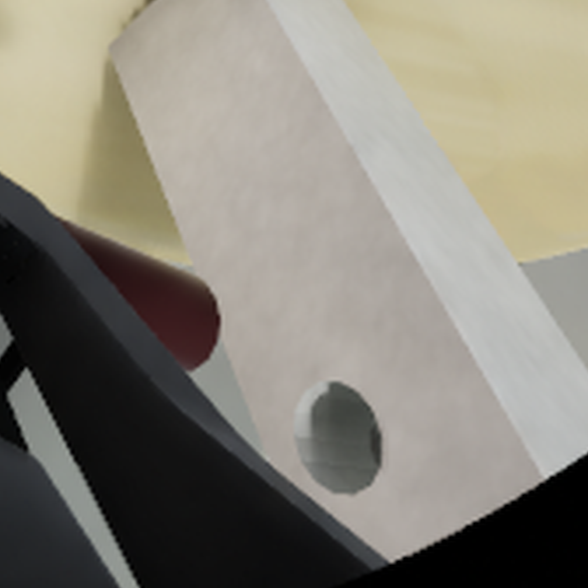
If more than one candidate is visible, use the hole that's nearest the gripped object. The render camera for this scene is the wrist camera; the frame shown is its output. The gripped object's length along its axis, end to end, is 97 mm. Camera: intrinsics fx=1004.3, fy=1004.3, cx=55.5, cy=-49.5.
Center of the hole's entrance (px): (336, 436)
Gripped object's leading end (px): (189, 324)
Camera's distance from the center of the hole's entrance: 15.4 cm

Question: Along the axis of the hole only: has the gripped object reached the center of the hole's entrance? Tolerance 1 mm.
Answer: No
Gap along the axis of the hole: 35.1 mm
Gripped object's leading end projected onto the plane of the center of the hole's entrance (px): (361, 363)

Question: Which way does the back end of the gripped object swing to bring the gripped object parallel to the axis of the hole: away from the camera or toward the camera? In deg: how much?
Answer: Away, 2°

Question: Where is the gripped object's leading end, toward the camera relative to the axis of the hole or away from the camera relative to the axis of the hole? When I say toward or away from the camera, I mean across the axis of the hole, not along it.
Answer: Toward
